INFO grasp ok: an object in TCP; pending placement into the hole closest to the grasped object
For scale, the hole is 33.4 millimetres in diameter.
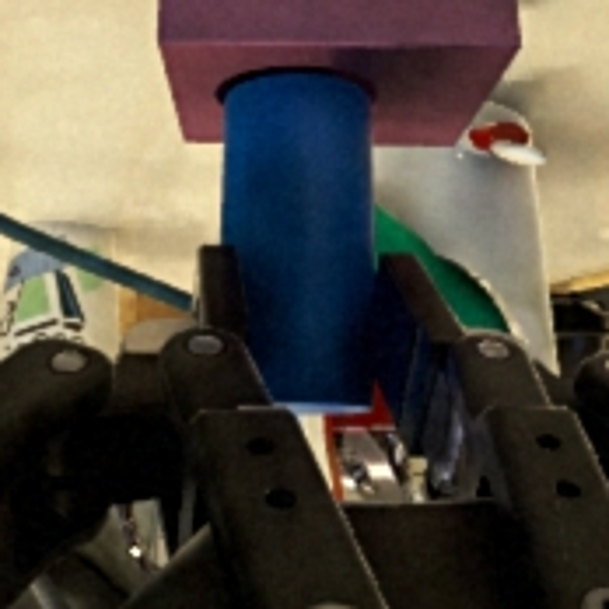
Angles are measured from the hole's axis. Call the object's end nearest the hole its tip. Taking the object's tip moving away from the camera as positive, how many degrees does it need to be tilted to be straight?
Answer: -4°
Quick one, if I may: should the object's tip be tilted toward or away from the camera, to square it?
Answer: Toward
